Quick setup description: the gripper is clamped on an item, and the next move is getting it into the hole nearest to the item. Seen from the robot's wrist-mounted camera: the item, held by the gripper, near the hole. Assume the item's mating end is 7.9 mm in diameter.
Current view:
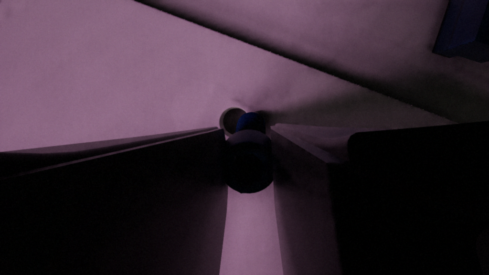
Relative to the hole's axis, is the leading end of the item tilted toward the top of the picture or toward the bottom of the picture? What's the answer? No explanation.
Up

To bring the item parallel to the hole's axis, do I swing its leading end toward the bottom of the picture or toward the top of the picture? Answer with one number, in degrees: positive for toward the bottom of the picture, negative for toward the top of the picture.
18

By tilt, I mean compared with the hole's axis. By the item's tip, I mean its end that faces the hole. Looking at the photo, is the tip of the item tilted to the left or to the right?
To the right.

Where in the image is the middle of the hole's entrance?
(234, 122)

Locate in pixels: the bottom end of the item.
(251, 124)

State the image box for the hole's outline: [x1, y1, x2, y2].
[219, 107, 249, 137]

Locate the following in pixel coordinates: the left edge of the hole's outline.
(219, 122)

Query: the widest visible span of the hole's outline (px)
30 px

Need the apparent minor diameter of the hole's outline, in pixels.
30 px

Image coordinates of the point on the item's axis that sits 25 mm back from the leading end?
(248, 163)

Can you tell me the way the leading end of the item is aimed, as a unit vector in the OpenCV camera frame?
[0.04, -0.36, 0.93]

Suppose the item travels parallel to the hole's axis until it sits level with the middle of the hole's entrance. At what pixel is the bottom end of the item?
(251, 124)

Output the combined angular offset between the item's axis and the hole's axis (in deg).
18 degrees
